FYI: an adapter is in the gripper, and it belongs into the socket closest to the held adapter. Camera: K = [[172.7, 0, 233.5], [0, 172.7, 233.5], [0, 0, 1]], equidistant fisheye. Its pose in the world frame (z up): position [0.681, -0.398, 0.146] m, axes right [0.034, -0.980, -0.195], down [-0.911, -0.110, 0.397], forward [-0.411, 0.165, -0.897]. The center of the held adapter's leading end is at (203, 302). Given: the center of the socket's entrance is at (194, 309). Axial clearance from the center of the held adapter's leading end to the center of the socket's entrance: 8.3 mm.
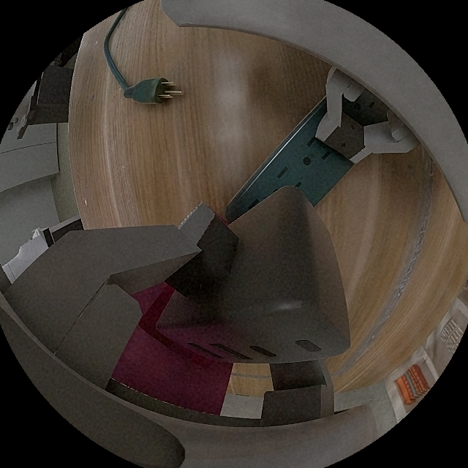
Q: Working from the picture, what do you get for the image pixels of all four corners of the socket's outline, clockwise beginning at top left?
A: (186, 260), (232, 296), (208, 370), (136, 325)
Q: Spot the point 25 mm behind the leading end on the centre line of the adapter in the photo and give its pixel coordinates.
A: (247, 287)
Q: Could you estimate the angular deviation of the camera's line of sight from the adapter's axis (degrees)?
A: 36
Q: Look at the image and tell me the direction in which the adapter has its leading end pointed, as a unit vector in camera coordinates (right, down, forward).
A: [-0.68, 0.46, 0.57]
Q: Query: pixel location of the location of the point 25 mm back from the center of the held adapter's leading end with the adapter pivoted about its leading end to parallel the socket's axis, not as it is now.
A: (242, 271)
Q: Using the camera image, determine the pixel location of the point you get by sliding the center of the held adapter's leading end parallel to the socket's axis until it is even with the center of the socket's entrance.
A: (194, 309)
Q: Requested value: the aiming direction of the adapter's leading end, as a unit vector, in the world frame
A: [-0.67, 0.71, -0.20]
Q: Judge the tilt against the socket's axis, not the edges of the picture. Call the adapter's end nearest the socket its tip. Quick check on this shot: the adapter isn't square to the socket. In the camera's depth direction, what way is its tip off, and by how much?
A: Away from the camera, 8°
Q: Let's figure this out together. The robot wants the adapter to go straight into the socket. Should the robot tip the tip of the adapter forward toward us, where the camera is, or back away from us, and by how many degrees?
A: Forward toward us, 8 degrees.
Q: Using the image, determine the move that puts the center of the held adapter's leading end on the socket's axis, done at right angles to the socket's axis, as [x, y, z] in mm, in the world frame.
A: [0.0, 0.0, -0.2]
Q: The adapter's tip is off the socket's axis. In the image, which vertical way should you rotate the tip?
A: Down
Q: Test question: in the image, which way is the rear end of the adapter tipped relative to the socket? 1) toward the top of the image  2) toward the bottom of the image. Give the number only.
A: 2
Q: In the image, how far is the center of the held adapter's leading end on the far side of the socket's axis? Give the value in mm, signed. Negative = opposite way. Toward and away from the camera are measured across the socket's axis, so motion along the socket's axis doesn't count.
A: -0.2
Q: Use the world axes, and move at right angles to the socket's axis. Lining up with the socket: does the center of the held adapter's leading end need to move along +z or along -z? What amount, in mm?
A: 0.2 mm -z
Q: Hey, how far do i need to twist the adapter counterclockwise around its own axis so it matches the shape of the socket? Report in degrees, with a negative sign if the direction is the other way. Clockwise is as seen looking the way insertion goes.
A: -6
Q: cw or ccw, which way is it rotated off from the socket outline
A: ccw
